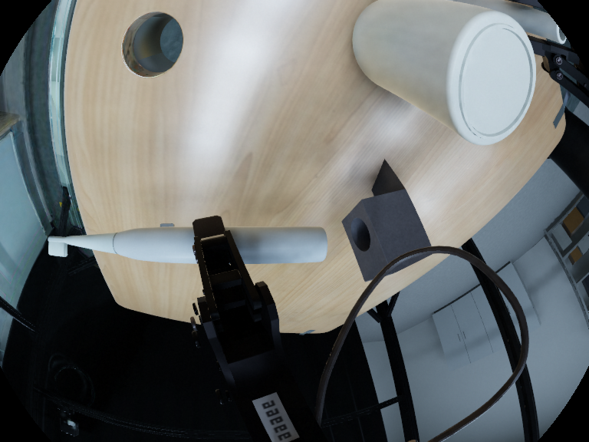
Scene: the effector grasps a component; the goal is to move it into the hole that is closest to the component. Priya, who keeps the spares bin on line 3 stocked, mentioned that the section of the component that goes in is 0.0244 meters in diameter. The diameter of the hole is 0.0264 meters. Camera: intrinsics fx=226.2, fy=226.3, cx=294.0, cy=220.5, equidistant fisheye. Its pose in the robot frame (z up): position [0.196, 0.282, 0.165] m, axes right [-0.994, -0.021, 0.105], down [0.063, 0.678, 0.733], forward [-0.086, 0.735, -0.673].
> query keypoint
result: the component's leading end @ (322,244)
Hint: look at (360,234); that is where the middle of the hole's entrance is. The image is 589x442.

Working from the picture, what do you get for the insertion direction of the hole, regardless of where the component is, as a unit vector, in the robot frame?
[-0.97, 0.01, -0.25]
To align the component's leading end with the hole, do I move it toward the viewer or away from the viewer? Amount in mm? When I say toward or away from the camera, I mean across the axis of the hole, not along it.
away, 4 mm
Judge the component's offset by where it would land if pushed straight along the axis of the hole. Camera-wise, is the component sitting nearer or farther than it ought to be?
nearer
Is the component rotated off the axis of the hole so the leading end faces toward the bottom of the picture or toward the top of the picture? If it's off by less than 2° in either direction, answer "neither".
down
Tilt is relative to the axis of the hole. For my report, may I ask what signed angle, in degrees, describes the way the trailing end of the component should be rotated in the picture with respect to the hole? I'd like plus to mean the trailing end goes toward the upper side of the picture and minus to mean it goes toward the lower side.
-14°
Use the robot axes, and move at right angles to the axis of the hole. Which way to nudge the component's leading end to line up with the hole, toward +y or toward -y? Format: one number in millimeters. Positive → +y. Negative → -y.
4
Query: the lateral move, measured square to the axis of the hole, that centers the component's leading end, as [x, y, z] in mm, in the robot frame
[0.2, 4.1, -0.5]
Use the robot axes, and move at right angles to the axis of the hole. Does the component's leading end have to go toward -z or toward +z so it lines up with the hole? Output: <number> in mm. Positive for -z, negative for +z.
1
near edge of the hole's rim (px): (368,232)
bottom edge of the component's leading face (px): (323,261)
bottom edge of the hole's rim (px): (365,251)
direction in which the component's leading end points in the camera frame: [0.98, 0.00, 0.22]
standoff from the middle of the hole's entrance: 33 mm
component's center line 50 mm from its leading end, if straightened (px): (250,264)
